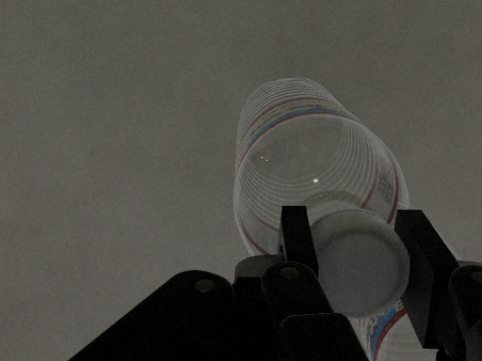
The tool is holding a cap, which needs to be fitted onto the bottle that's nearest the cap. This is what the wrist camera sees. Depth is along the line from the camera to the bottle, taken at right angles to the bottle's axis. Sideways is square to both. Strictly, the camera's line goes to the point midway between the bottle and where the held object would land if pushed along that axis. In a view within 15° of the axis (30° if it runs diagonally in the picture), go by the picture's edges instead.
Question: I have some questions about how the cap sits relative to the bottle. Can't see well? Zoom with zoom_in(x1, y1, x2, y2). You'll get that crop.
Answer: zoom_in(230, 140, 400, 310)
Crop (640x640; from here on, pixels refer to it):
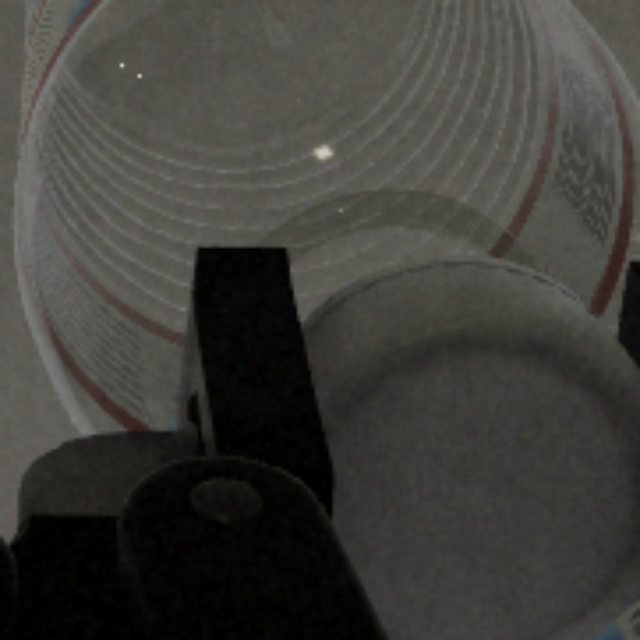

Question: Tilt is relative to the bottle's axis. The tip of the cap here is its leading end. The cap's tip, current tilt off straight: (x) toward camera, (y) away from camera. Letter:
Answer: y

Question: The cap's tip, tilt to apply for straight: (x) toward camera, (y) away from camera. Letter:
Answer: x
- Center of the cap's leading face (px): (447, 430)
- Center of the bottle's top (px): (387, 364)
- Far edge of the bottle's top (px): (449, 515)
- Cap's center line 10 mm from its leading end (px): (472, 477)
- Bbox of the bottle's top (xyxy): [211, 195, 566, 526]

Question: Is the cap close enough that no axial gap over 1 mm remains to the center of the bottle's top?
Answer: No
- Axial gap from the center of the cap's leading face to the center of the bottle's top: 15.3 mm
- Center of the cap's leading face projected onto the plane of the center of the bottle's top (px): (415, 355)
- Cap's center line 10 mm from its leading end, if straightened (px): (472, 487)
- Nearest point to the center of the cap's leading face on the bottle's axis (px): (416, 440)
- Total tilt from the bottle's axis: 5 degrees
